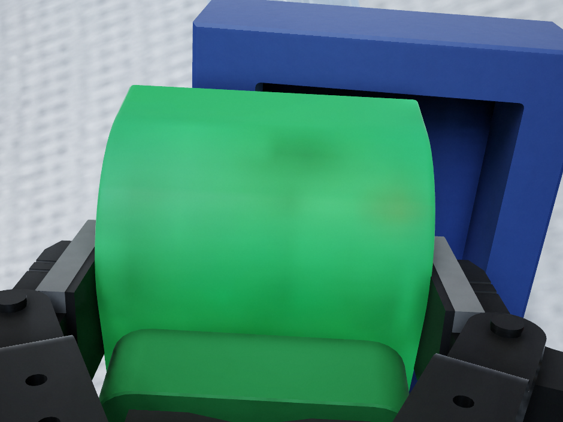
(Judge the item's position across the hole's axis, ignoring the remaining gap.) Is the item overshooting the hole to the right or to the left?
left
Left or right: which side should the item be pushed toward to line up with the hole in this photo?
right
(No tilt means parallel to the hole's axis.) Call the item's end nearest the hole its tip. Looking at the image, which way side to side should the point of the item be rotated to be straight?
Right
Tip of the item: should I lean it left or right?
Right.
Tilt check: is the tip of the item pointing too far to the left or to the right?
left
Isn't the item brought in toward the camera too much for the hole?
Yes
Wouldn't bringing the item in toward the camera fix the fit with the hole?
No
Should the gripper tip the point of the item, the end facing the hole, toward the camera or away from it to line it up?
Away from it
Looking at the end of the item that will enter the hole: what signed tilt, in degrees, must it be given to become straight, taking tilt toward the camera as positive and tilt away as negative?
-7.7°
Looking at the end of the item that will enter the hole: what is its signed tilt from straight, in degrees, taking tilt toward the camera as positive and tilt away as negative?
7.7°
